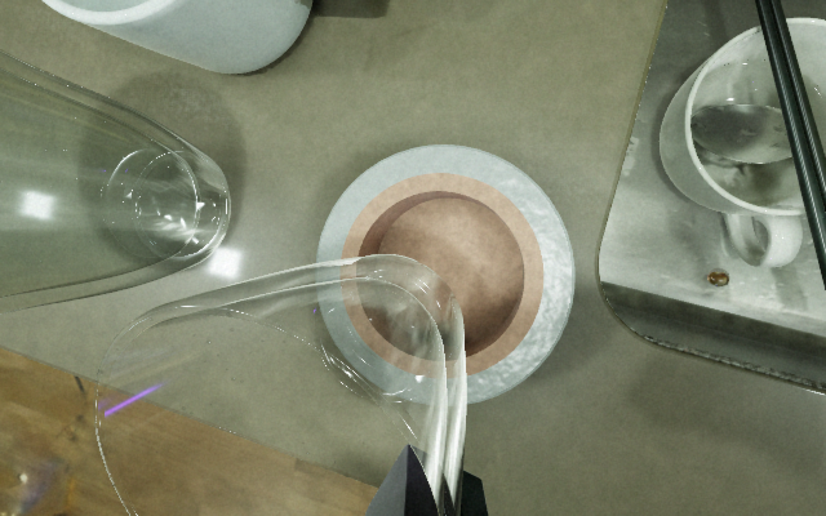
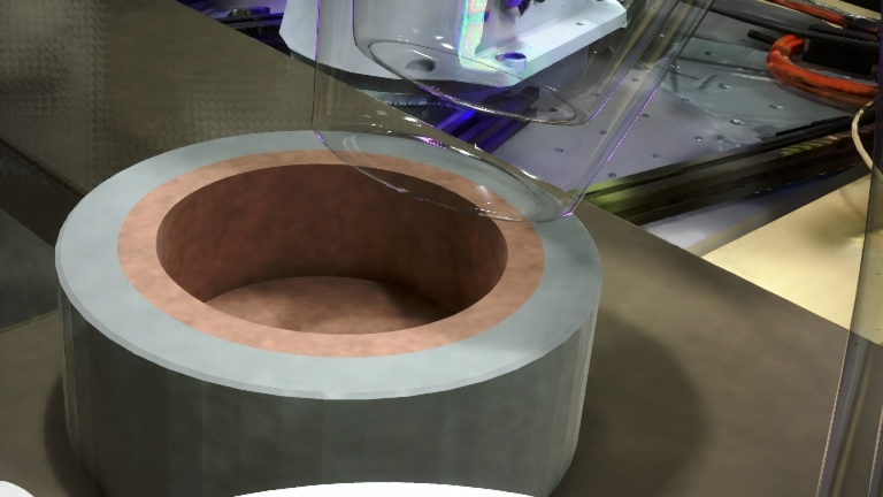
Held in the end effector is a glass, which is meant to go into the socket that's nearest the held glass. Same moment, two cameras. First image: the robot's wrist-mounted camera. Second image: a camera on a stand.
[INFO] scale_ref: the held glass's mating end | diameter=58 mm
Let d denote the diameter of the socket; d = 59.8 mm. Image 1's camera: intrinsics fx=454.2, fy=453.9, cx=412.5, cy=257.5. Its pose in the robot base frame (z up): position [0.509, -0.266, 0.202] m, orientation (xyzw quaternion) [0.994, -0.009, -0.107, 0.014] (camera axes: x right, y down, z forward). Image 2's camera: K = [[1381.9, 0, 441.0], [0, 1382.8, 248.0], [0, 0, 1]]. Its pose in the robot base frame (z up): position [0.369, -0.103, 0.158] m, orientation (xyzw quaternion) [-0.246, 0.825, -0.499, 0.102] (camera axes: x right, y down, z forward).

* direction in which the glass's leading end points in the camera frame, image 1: [0.32, -0.31, 0.90]
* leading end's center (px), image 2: (440, 173)
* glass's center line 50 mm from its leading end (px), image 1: (320, 410)
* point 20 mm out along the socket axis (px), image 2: (338, 133)
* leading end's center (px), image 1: (395, 318)
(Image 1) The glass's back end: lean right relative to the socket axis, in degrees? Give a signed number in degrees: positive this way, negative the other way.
-7
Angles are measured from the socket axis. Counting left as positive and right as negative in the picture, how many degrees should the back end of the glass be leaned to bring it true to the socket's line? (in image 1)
-7°
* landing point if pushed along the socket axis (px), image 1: (403, 313)
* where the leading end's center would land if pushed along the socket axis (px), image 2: (435, 232)
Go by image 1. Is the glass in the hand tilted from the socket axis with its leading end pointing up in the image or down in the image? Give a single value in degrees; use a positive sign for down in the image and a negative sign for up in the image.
-16
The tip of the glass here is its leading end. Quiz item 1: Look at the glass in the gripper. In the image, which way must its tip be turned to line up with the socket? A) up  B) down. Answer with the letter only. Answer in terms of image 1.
B
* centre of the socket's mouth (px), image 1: (436, 276)
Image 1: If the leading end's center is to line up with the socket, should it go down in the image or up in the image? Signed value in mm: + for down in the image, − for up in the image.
-13.6
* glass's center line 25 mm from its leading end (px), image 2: (489, 34)
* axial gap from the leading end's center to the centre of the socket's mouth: 11.5 mm
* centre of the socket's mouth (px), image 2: (334, 239)
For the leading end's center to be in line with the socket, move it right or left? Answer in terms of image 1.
right
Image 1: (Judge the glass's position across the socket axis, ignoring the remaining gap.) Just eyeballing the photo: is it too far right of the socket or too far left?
It's too far left.
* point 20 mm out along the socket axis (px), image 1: (426, 280)
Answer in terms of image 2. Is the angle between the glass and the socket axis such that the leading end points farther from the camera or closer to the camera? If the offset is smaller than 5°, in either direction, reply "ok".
closer
